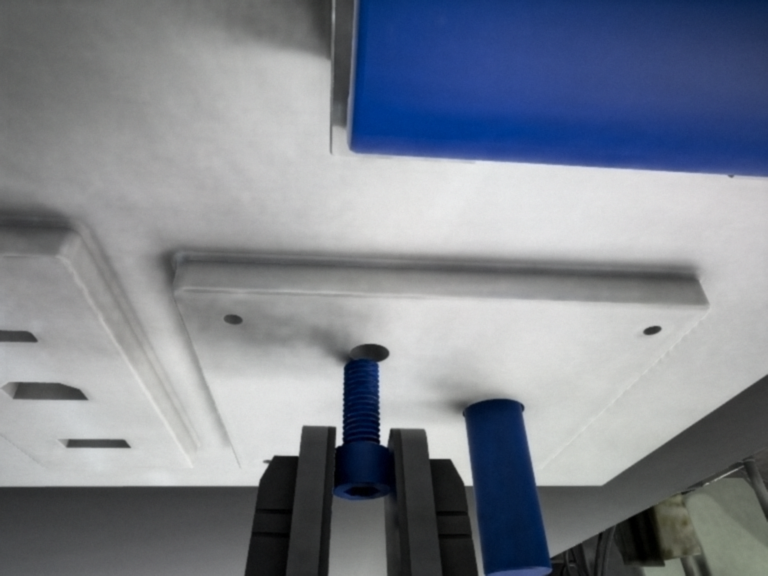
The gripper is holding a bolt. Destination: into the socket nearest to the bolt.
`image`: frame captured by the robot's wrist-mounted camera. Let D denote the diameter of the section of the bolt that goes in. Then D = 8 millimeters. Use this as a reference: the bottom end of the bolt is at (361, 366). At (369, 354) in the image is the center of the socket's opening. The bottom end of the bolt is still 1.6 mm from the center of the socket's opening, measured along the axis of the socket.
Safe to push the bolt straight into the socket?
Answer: Not yet. Shift the bolt 1.9 mm to the right and 2.9 mm toward the viewer. Then push it straight in.
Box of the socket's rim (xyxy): [349, 344, 388, 363]
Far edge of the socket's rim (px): (369, 363)
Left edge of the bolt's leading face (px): (343, 366)
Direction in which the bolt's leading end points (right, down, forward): [-0.03, -0.80, 0.59]
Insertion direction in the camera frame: [-0.03, -0.81, 0.59]
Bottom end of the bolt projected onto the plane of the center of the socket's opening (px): (361, 360)
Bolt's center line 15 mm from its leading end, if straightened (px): (361, 428)
